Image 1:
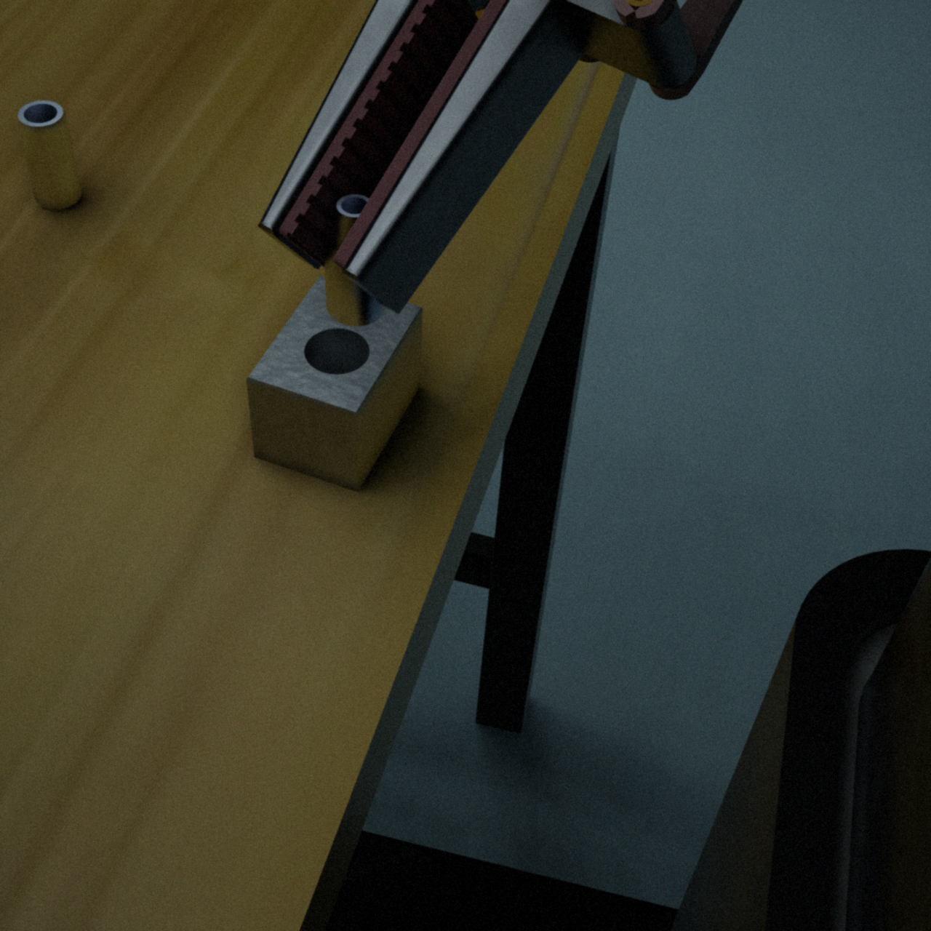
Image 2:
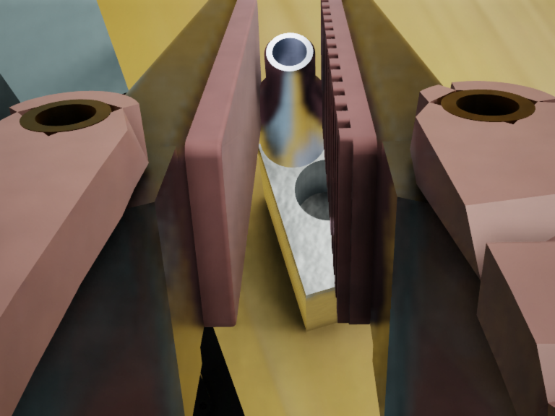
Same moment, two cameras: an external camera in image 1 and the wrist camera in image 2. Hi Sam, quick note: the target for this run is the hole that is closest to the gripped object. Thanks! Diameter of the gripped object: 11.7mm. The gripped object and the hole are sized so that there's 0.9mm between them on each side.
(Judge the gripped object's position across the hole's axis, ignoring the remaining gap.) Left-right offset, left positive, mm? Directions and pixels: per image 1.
-4 mm
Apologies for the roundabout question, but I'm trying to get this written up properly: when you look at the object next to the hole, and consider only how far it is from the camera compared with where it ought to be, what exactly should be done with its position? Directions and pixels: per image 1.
Move it farther from the camera
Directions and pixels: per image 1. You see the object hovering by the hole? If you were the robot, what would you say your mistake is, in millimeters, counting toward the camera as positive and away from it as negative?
+5 mm
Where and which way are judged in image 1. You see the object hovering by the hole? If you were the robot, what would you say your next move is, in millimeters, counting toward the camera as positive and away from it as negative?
-5 mm
